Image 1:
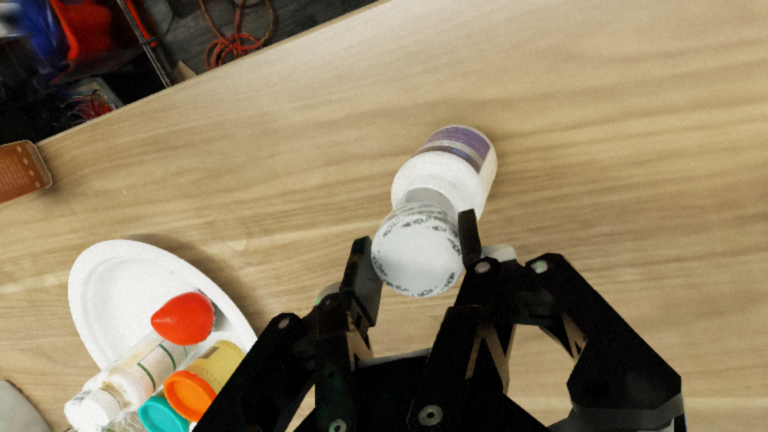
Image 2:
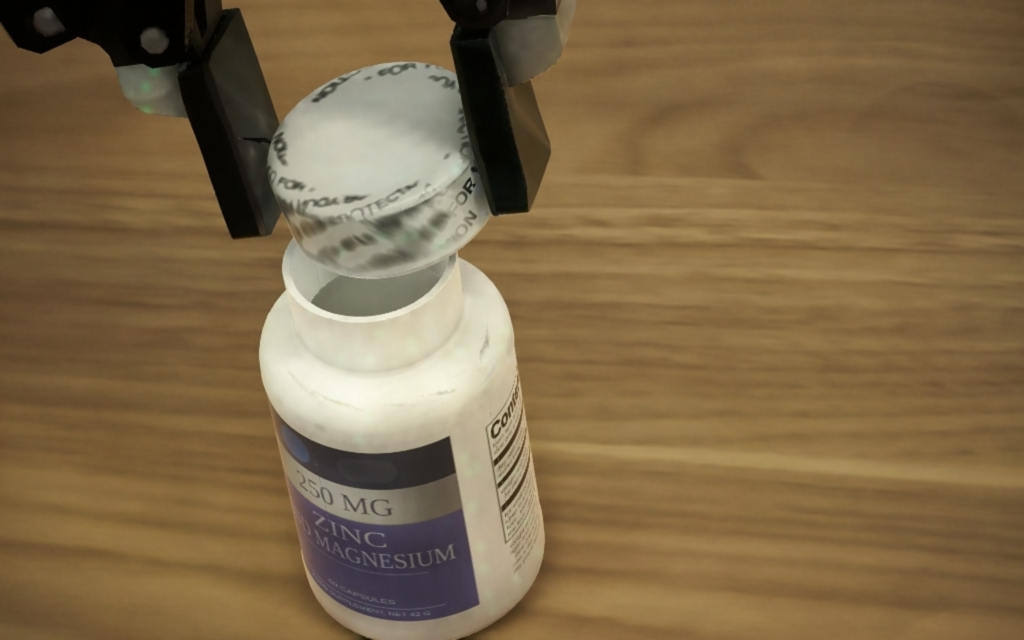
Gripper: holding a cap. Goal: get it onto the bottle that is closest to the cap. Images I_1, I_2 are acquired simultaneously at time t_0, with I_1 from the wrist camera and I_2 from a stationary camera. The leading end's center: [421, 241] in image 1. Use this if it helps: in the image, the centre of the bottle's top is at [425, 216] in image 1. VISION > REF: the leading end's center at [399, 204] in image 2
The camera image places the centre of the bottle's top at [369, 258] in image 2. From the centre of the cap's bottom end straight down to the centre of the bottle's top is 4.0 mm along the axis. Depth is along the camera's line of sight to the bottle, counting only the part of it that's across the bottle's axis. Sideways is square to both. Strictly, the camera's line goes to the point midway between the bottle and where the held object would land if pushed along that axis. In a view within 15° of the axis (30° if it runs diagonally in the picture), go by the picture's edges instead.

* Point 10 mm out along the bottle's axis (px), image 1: [419, 226]
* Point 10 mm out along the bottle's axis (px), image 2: [361, 218]
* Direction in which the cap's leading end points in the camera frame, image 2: [0.26, 0.69, 0.68]
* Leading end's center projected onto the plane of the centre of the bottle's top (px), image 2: [402, 220]
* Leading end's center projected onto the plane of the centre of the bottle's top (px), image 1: [423, 237]

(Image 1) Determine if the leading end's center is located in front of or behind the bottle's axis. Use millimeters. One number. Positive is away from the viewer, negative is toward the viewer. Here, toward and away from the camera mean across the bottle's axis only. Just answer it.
9.9

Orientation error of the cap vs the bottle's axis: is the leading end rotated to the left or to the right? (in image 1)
Left

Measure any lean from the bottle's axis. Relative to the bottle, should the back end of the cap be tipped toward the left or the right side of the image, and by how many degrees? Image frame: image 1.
Toward the left side, 6.3 degrees

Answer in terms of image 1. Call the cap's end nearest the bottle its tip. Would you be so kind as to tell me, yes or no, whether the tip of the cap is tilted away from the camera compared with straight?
Yes
